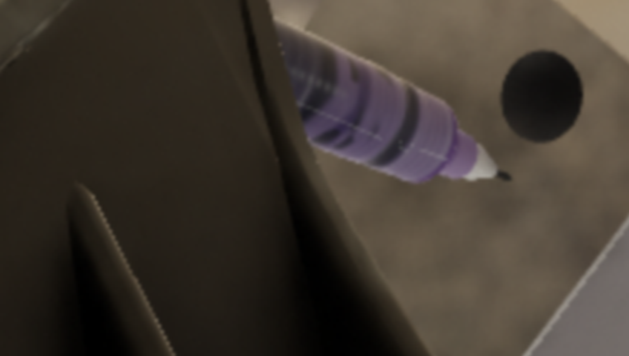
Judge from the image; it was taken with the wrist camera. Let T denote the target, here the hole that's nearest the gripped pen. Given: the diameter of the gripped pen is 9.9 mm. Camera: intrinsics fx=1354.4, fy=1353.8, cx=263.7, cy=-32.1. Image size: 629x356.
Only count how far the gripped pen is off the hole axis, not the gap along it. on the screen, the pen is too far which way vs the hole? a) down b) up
a
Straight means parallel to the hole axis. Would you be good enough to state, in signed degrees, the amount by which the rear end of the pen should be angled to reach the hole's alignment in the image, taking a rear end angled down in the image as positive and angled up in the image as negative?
+11°
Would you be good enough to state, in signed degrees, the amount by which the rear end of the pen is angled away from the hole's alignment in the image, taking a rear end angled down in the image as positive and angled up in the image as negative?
-11°
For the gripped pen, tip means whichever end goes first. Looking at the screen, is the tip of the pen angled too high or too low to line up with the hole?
Too low
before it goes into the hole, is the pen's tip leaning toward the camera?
yes
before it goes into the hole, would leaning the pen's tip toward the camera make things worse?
yes
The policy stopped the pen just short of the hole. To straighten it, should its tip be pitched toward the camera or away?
Its tip should be pitched away from the camera.
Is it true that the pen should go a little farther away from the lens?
No
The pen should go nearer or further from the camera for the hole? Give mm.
Nearer, 1.0 mm.
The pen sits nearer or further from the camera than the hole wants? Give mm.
Further, 1.0 mm.
